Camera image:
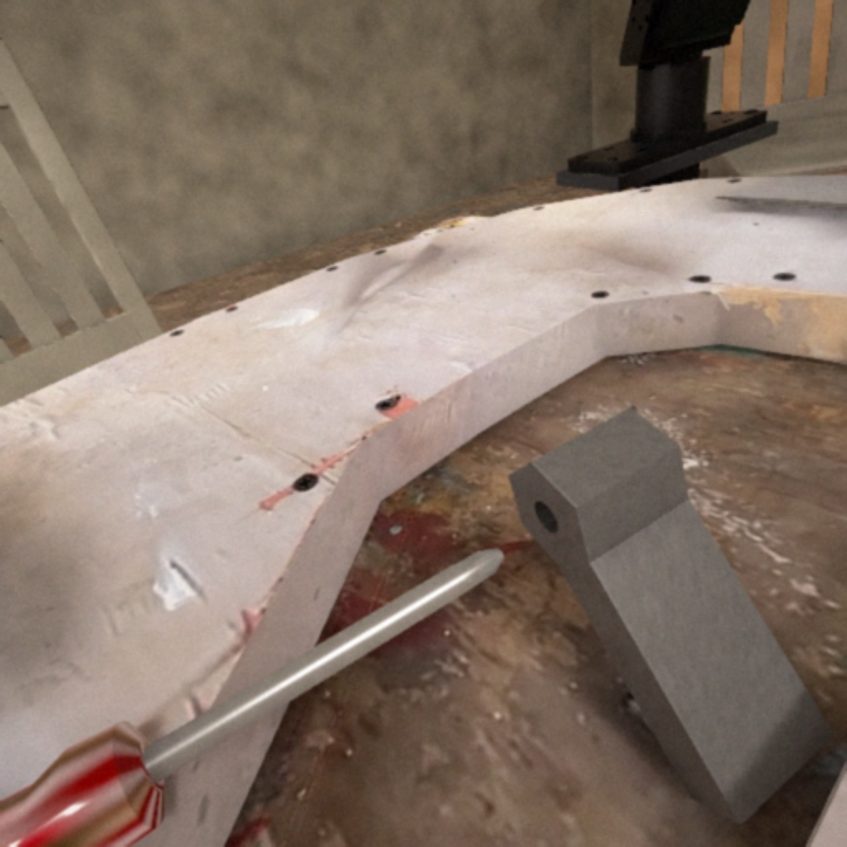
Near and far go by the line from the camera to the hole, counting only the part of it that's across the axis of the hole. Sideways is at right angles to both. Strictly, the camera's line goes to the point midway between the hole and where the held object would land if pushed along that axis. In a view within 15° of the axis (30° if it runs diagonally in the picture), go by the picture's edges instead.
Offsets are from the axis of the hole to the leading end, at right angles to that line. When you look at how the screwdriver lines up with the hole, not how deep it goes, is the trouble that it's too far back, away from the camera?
Yes
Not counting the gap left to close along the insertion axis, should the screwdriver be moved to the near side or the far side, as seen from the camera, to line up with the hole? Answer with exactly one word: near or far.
near
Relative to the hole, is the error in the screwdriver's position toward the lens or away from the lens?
Away from the lens
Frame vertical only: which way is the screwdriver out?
Toward the bottom
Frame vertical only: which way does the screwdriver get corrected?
Toward the top
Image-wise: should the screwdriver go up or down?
Up
